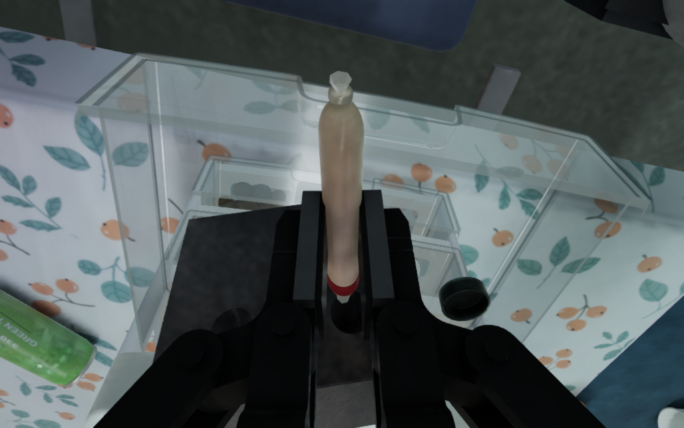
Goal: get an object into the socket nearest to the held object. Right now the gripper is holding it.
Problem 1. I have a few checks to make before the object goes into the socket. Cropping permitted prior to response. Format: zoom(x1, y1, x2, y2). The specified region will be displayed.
zoom(240, 130, 470, 360)
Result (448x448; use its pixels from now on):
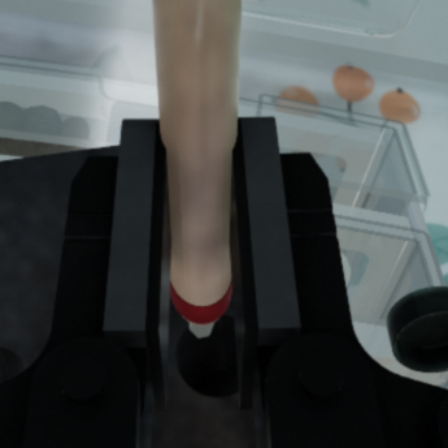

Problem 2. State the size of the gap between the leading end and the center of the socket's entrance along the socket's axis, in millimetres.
3.6 mm

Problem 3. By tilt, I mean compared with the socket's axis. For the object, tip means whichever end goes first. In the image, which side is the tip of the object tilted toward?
Left

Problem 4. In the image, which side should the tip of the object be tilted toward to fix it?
Right

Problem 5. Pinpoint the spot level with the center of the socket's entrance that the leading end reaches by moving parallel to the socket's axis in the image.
(203, 335)

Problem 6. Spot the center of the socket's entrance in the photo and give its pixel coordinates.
(217, 353)

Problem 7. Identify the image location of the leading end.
(201, 323)

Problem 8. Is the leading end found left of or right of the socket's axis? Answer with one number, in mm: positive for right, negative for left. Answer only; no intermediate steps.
-2.4

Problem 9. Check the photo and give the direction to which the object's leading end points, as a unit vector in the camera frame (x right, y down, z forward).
[0.01, 0.66, 0.75]

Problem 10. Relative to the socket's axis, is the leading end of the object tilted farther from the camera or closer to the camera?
farther

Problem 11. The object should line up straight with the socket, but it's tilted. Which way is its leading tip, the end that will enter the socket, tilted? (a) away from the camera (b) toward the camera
a

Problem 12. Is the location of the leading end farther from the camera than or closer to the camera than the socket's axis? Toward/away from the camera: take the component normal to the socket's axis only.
farther

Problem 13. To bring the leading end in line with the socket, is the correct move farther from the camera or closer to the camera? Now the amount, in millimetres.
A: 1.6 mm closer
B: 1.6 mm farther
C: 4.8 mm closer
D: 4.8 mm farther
C

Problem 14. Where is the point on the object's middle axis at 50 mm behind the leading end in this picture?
(199, 149)

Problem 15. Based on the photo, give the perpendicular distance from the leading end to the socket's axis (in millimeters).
5.4 mm
